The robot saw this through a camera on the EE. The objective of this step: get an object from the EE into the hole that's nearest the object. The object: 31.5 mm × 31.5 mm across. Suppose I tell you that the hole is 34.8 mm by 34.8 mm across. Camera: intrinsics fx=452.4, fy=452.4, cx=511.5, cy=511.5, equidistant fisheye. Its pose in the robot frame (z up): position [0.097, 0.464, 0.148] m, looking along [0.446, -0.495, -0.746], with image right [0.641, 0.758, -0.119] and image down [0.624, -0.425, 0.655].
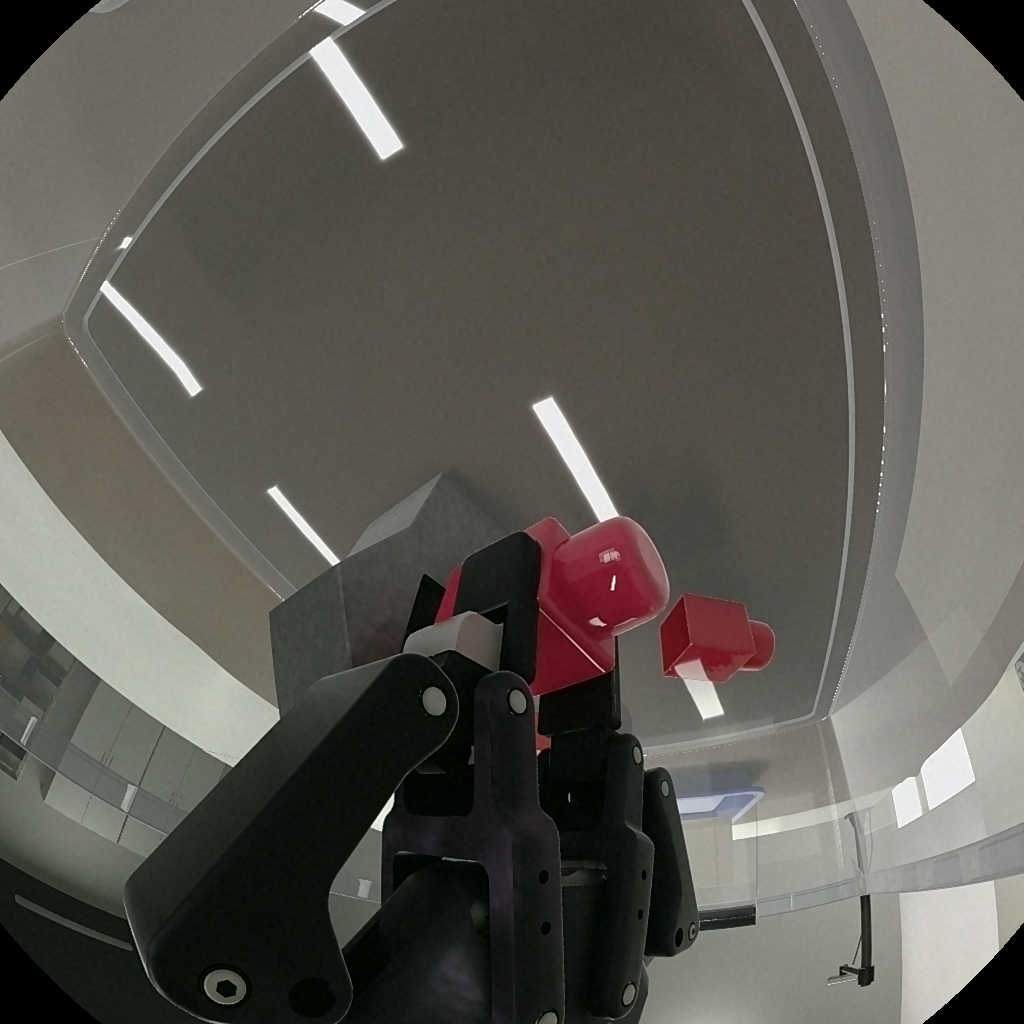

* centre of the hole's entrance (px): (450, 641)
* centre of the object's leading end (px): (477, 637)
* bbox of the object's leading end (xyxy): [424, 568, 517, 708]
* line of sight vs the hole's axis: 46 deg
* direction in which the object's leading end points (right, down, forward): [-0.76, 0.46, 0.46]
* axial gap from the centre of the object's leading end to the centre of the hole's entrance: 1.53 cm
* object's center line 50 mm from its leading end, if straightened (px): (628, 578)
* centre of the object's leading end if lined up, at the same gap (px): (485, 629)
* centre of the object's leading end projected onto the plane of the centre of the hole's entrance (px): (442, 650)
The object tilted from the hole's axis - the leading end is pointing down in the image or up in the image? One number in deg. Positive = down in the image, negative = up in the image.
2
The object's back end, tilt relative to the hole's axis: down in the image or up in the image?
up
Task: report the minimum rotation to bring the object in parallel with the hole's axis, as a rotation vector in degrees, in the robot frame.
[3, 0, 0]
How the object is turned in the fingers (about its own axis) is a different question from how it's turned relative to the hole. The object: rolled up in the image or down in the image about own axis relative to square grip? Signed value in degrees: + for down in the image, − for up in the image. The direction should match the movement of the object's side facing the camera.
-10
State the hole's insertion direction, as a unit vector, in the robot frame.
[0.00, -1.00, 0.00]
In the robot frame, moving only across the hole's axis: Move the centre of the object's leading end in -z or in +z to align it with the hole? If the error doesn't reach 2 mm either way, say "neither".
-z
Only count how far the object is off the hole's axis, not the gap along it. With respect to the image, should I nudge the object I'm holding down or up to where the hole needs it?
up
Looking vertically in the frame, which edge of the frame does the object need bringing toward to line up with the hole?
The top edge
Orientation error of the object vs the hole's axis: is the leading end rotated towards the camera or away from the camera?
towards
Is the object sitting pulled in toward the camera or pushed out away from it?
Pulled in toward the camera, 4.9 mm.
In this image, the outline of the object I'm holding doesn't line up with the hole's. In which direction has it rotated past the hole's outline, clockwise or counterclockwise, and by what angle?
Clockwise, 7°.
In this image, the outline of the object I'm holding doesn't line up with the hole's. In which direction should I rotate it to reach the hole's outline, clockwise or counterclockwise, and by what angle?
Counterclockwise, 7°.
